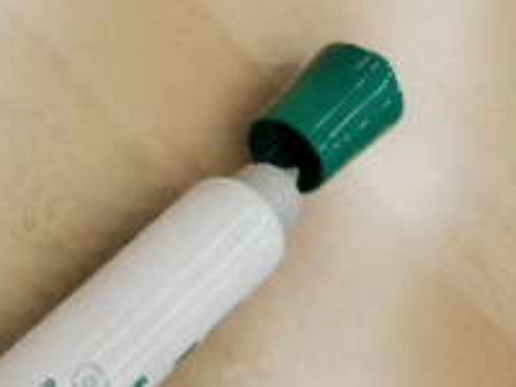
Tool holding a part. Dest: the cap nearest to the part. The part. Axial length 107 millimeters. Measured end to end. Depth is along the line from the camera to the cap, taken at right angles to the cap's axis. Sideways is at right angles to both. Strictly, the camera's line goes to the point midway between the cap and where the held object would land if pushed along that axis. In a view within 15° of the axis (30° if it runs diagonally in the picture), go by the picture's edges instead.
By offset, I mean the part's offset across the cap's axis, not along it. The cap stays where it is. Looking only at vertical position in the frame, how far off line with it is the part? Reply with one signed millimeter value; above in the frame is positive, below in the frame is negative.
-2.8 mm
